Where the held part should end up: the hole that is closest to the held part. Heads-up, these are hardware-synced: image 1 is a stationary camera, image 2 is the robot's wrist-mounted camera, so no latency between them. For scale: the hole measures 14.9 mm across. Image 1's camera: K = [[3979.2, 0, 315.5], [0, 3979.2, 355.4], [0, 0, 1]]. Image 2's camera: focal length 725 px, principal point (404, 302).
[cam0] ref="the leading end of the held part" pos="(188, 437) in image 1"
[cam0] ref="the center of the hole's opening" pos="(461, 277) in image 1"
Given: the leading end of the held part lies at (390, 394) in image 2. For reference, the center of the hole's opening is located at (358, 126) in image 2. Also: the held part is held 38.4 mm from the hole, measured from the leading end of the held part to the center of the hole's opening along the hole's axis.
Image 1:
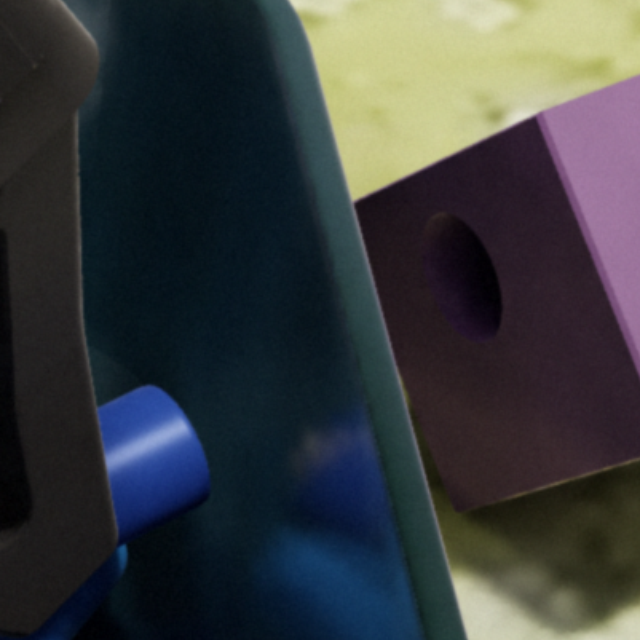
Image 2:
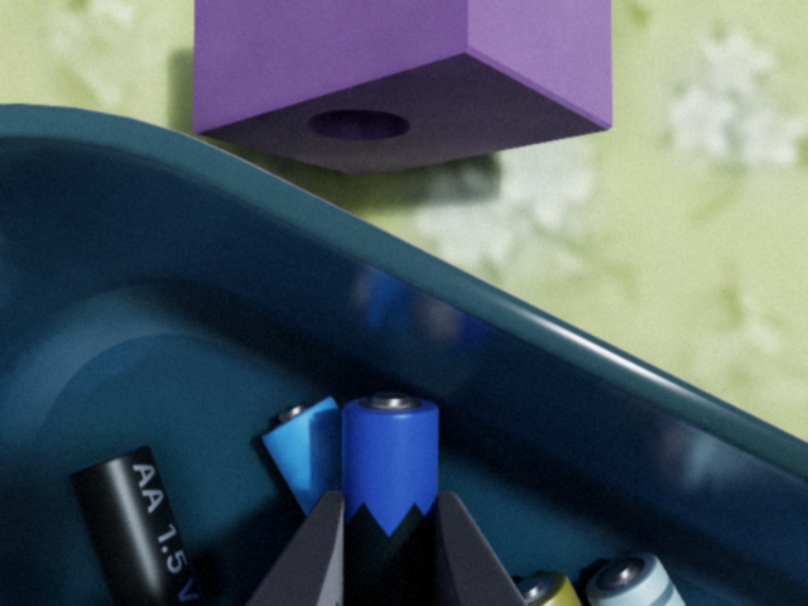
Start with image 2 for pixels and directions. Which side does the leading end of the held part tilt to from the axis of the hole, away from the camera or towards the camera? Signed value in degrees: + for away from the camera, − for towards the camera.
-6
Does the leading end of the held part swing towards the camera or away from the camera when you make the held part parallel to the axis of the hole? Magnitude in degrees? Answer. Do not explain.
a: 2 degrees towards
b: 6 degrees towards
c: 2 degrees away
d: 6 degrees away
d
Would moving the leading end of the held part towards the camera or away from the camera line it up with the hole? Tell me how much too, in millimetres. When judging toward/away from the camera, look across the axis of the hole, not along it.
towards, 3 mm
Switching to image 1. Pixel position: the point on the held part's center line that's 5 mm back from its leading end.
(148, 457)
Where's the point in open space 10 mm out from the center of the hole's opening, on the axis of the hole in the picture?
(386, 307)
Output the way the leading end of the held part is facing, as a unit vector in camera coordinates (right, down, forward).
[0.83, -0.41, 0.39]
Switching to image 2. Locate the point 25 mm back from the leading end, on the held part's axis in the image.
(389, 563)
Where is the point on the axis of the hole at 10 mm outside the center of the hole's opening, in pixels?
(358, 195)
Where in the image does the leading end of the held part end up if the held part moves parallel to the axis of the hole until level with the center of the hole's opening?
(391, 131)
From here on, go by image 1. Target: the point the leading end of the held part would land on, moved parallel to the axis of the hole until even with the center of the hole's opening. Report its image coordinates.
(486, 317)
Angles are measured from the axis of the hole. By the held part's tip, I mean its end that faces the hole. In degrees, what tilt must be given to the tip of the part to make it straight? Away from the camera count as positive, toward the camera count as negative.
+4°
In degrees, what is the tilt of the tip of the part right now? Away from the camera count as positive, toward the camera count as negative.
-4°
